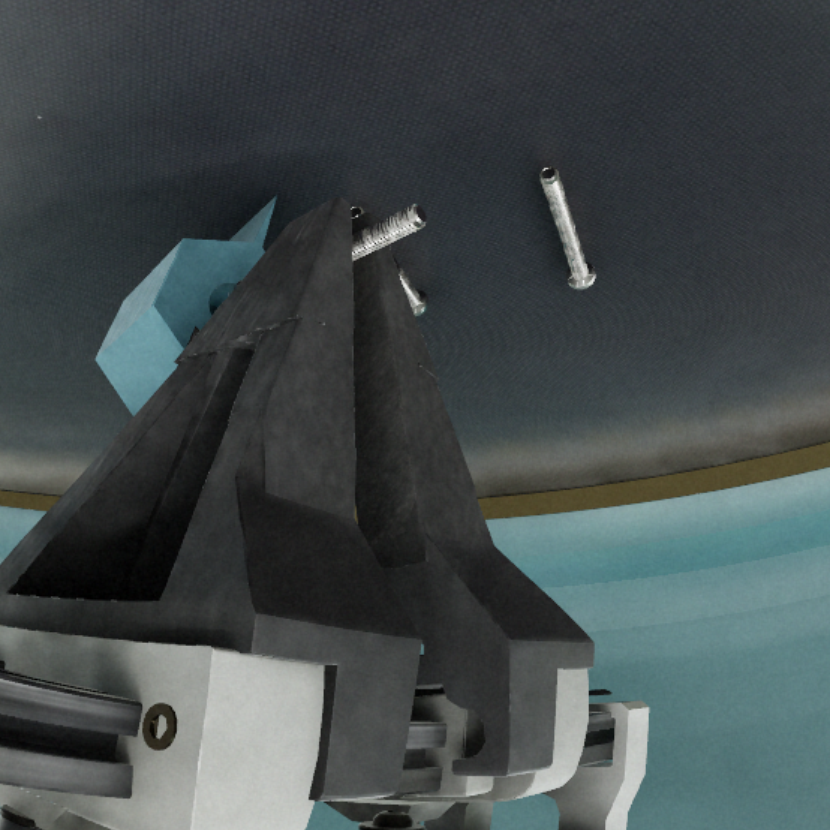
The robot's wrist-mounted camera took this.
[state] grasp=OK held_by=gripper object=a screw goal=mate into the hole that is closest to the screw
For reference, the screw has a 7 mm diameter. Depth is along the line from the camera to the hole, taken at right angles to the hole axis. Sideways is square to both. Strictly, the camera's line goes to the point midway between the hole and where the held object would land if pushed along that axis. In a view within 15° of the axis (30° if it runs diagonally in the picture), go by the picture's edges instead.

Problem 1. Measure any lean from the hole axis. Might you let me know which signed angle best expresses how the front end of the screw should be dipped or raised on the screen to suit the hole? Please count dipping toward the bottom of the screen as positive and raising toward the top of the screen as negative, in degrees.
+9.7°
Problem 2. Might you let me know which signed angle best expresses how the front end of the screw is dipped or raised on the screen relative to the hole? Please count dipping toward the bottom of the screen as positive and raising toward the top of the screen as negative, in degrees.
-9.7°
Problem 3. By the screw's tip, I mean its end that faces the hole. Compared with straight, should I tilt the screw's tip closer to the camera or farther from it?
Farther from the camera.
